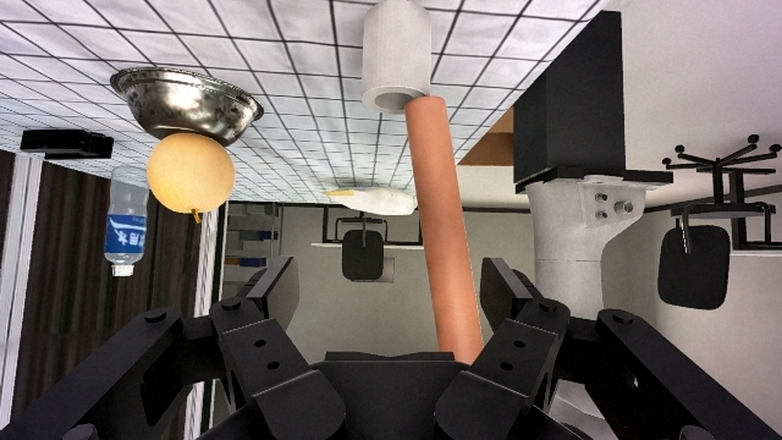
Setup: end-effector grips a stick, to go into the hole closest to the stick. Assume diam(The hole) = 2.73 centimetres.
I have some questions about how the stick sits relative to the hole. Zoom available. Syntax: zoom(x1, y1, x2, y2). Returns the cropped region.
zoom(290, 70, 510, 290)
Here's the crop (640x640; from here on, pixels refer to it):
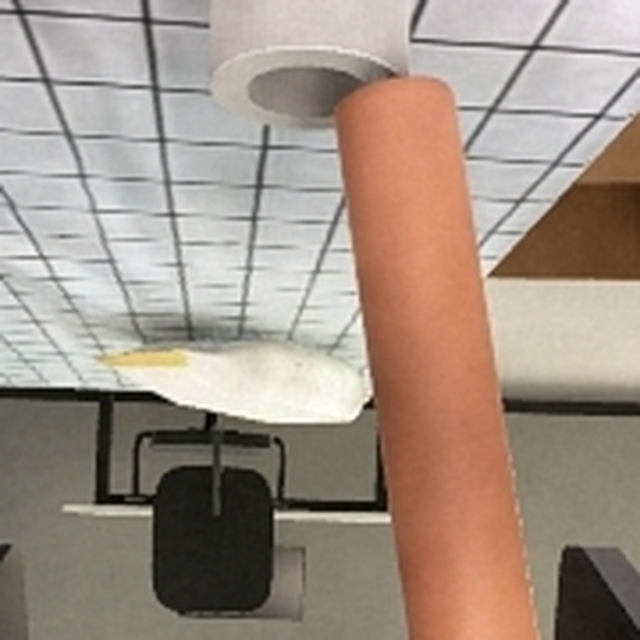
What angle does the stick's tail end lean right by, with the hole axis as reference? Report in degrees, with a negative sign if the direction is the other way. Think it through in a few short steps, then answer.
Leading end at (392, 98)
50 mm back along its center line: (428, 328)
If it were straight, that would be at (387, 330)
The difference has a component of 41.1 px right
At about 4.81 px/mm, that's 41.1 / 4.81 = 8.5 mm
Its tail end leans asin(8.5 / 50) = 10° that way, so its leading end points left
Final answer: 10
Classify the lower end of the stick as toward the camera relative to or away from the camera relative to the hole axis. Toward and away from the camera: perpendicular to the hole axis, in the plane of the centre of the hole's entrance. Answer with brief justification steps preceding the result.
Leading end at (392, 98), hole at (308, 93)
Gap along the axis ≈ 2.7 mm
Pushed straight in, it lands at (392, 86)
Its miss has a component of 7.6 px toward the camera
Scale that way ≈ 1.93 px/mm
Offset = 7.6 / 1.93 = 3.9 mm
Final answer: toward
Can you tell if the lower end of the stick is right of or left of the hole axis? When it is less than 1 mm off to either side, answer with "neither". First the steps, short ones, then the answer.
Leading end at (392, 98), hole at (308, 93)
Gap along the axis ≈ 2.7 mm
Pushed straight in, it lands at (392, 86)
Its miss has a component of 84.2 px right
Scale that way ≈ 4.65 px/mm
Offset = 84.2 / 4.65 = 18.1 mm
Final answer: right
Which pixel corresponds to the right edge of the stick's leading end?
(452, 89)
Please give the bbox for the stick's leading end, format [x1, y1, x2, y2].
[333, 72, 452, 122]
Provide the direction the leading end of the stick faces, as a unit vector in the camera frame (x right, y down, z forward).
[-0.14, -0.99, 0.07]
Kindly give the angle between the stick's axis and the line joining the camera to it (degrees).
69°
